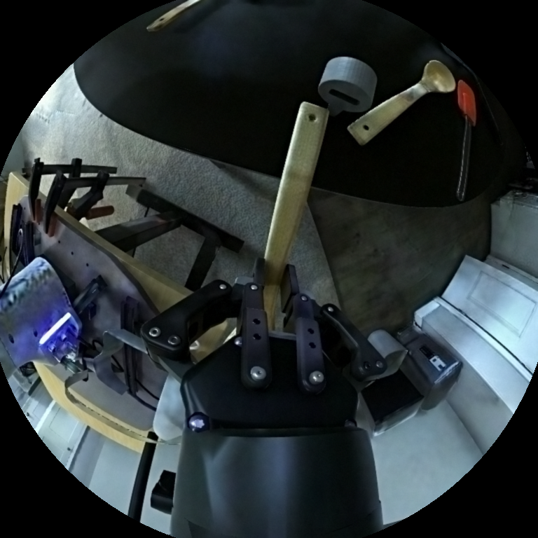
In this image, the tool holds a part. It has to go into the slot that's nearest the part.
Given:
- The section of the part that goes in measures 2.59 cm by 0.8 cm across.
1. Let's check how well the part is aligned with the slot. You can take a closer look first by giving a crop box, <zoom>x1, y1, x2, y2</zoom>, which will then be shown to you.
<zoom>230, 50, 390, 210</zoom>
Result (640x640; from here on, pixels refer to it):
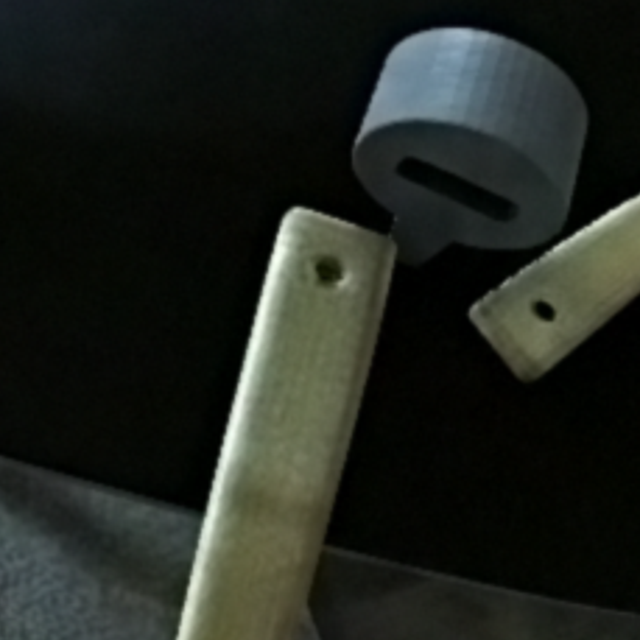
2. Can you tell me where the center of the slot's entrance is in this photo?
[458, 189]
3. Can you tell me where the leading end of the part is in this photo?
[341, 226]
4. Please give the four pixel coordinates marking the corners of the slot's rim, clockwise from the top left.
[404, 152], [525, 208], [506, 226], [391, 173]
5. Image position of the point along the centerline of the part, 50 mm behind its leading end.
[293, 407]
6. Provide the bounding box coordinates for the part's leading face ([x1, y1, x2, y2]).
[287, 204, 395, 247]
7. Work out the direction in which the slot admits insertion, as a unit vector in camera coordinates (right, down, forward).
[0.31, -0.90, -0.31]
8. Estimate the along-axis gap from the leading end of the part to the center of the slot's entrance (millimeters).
13.9 mm
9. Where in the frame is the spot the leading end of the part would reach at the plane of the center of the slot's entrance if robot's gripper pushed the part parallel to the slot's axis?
[357, 182]
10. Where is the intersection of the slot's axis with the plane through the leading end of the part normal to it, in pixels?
[444, 234]
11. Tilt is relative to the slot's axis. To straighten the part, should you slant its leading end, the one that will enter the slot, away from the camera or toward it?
toward
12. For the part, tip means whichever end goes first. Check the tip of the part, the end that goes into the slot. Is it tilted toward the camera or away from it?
Away from it
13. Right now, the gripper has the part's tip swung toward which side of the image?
Left
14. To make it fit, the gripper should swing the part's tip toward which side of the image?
Right
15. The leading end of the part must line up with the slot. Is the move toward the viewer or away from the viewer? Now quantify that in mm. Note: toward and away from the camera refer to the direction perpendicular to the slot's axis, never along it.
toward, 11.4 mm
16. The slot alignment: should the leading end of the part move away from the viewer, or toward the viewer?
toward
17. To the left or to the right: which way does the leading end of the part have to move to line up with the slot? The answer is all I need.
right
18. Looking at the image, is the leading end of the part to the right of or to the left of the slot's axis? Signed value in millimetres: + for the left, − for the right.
21.3
